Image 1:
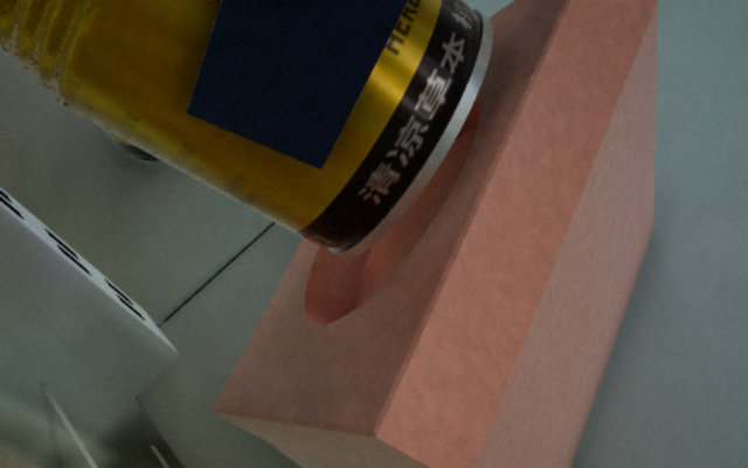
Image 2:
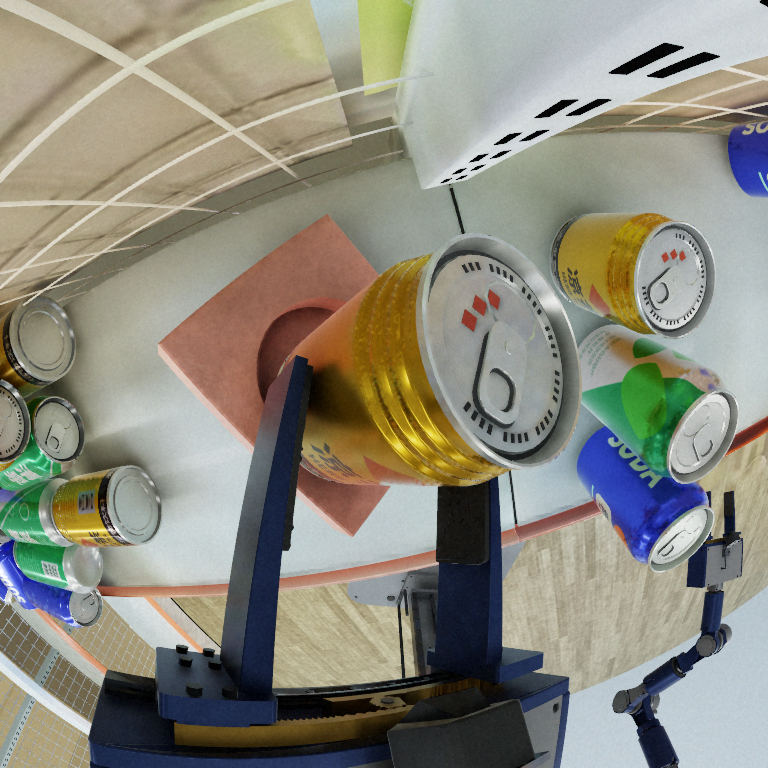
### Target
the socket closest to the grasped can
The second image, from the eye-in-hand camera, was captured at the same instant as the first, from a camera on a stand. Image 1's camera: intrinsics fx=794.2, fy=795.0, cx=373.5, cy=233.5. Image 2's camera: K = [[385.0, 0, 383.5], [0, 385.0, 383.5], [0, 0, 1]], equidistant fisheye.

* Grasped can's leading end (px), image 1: (407, 136)
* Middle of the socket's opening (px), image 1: (386, 200)
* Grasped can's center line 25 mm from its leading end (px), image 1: (317, 81)
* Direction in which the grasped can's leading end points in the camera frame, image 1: [0.84, 0.47, 0.28]
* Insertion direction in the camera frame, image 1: [0.79, 0.53, 0.31]
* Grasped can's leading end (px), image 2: (346, 405)
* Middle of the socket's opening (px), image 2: (333, 372)
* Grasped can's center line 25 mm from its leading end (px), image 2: (377, 395)
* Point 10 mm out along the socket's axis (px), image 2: (343, 368)
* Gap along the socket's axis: 5 mm
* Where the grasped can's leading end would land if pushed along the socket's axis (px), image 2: (341, 406)
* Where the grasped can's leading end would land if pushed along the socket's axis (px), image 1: (424, 148)
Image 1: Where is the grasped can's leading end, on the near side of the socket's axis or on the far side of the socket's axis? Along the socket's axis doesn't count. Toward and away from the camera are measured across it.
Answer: Near side
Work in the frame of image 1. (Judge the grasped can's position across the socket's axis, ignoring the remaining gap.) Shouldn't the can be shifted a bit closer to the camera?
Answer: No
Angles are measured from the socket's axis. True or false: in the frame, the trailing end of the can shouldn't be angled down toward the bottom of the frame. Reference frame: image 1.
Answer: True
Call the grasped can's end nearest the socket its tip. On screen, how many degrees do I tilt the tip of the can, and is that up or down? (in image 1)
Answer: 4.1°, down
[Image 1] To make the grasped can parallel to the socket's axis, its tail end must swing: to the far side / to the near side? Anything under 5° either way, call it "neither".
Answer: neither
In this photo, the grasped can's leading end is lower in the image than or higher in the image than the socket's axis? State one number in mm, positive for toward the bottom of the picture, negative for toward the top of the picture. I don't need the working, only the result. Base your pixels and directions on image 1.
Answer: -15
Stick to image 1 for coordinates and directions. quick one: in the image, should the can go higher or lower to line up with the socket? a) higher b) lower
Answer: b
